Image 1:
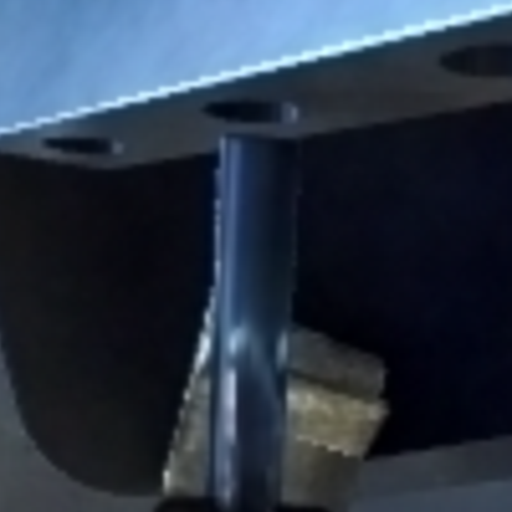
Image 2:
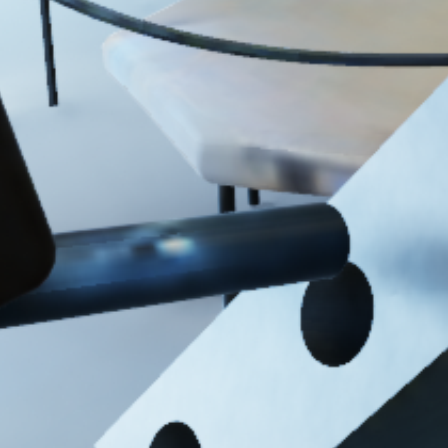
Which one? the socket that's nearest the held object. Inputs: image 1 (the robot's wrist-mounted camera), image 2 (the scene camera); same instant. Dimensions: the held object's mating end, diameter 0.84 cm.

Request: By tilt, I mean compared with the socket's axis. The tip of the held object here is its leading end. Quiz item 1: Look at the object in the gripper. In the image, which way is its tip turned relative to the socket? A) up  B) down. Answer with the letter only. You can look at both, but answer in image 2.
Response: A
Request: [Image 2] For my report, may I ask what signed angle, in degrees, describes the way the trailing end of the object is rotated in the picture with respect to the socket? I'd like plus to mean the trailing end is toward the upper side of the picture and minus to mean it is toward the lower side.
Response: -13.5°
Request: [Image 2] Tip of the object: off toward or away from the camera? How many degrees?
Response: Toward, 1.8°
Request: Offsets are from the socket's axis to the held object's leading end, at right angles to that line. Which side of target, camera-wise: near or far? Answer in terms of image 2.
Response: Near.
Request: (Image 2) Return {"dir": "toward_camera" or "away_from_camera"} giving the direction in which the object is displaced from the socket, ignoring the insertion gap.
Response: {"dir": "toward_camera"}
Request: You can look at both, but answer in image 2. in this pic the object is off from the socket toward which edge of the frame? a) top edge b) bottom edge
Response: a
